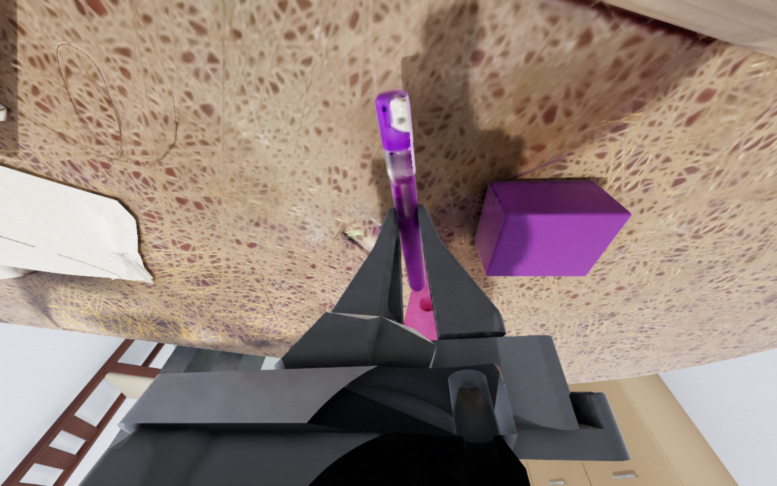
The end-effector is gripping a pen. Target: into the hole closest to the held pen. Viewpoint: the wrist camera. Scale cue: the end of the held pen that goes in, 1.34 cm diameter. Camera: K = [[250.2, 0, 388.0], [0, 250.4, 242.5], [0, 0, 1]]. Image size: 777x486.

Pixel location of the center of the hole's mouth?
(427, 303)
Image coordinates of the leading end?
(417, 285)
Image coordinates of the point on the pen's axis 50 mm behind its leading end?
(411, 240)
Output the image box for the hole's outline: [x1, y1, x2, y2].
[419, 296, 436, 311]
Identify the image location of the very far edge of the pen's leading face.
(416, 279)
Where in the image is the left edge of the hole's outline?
(418, 304)
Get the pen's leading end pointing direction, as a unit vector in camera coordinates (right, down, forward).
[0.16, 0.70, 0.70]
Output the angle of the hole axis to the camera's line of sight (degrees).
34°
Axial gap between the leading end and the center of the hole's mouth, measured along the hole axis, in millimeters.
31.0 mm
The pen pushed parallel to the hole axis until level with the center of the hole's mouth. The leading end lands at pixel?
(420, 308)
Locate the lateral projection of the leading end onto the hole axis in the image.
(425, 281)
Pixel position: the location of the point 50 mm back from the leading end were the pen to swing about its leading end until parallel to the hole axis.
(410, 237)
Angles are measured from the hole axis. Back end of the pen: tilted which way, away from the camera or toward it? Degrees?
Toward the camera, 3°
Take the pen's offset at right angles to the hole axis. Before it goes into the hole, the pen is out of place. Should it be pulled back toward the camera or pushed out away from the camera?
Pushed out
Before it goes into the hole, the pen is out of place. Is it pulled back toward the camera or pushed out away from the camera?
Pulled back
